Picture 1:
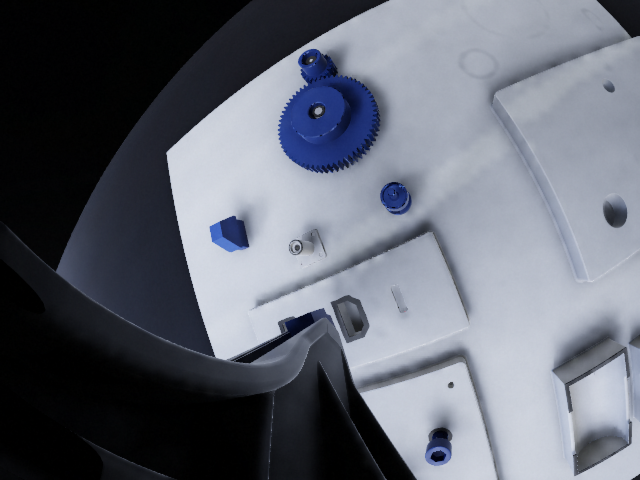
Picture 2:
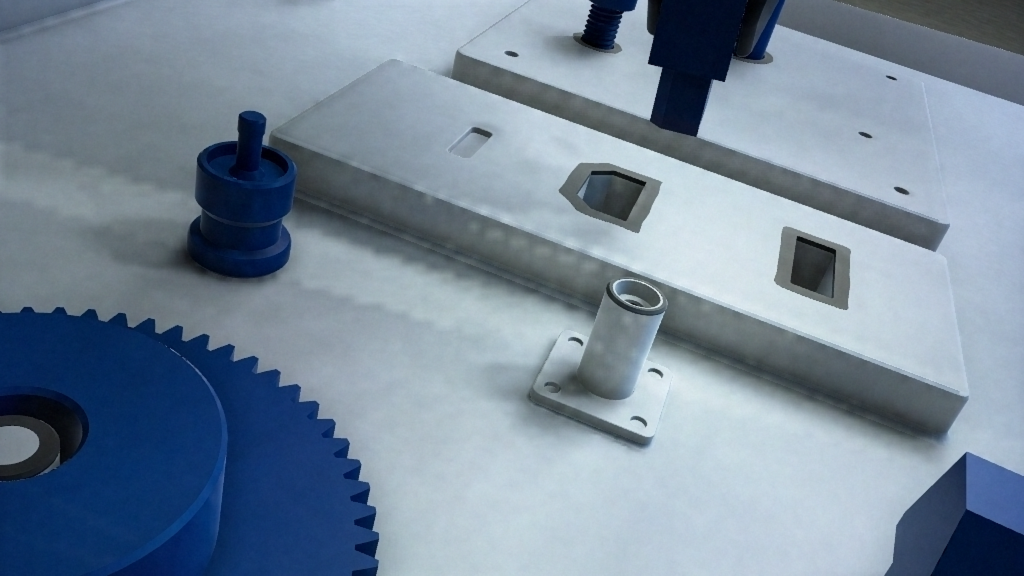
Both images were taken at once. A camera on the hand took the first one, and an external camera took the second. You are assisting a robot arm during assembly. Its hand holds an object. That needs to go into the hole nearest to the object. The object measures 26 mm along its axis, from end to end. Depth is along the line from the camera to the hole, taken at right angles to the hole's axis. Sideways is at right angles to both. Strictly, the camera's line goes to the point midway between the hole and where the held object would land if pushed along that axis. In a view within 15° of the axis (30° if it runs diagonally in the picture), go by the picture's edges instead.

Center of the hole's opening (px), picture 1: (350, 318)
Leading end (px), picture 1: (328, 330)
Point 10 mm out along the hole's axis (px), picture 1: (344, 321)
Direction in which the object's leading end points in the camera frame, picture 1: [0.33, 0.12, 0.94]
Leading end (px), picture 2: (678, 114)
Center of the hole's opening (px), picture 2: (611, 192)
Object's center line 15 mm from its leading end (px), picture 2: (700, 26)
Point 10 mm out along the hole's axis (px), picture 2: (628, 141)
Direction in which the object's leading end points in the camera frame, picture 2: [-0.15, 0.84, 0.52]
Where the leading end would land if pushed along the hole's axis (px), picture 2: (646, 202)
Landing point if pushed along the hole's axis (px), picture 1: (340, 323)
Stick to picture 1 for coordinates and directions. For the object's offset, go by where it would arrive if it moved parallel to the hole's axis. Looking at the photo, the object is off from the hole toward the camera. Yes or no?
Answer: No
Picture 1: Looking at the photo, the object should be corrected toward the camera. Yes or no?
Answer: Yes
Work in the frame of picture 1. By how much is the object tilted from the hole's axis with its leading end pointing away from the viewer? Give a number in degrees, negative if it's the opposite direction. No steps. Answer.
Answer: 5
